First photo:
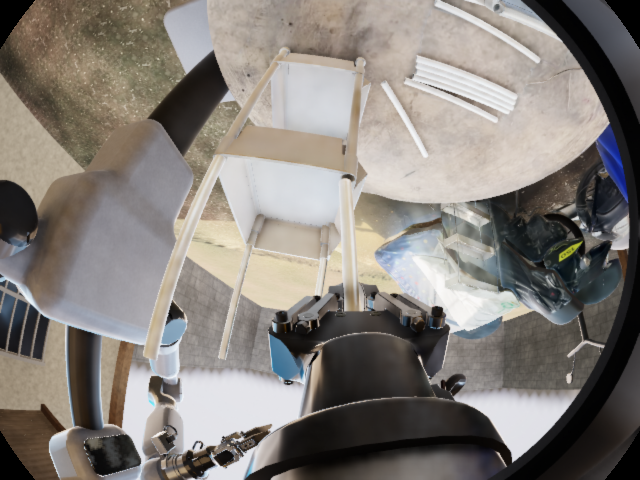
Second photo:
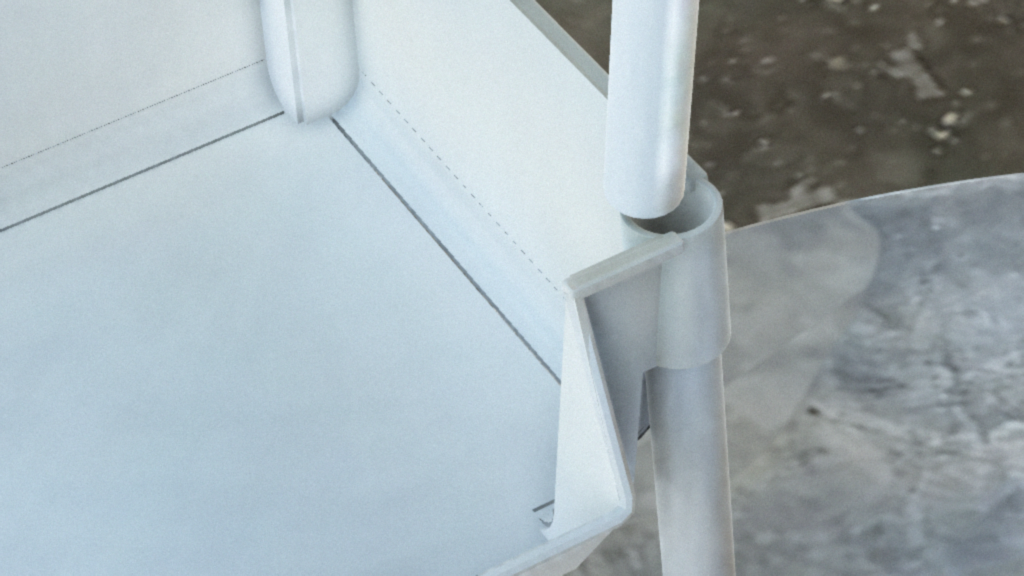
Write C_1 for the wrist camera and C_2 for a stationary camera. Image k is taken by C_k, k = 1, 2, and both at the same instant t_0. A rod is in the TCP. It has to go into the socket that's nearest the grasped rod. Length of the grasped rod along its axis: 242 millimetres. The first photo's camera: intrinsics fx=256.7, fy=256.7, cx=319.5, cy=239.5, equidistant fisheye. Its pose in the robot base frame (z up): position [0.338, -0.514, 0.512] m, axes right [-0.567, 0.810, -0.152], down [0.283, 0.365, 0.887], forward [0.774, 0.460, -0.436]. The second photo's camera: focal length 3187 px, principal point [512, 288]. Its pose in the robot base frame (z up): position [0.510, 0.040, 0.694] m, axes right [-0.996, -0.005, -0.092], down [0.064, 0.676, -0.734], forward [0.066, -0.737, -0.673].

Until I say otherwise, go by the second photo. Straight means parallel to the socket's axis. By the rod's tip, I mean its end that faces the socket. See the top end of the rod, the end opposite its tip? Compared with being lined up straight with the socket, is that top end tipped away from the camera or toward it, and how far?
Toward the camera, 6 degrees.

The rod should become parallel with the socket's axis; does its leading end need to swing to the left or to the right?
right

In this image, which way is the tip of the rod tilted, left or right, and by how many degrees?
Left, 6 degrees
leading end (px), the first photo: [345, 182]
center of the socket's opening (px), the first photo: [348, 178]
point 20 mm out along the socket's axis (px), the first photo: [346, 192]
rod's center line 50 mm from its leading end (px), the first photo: [347, 220]
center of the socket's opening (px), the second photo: [671, 205]
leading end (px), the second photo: [643, 189]
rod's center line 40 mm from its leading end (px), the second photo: [654, 25]
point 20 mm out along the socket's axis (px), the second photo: [664, 118]
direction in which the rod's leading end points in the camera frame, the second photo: [-0.01, 0.66, 0.75]
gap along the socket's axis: 4 mm
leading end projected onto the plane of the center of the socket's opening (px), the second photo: [645, 205]
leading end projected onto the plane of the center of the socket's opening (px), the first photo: [345, 179]
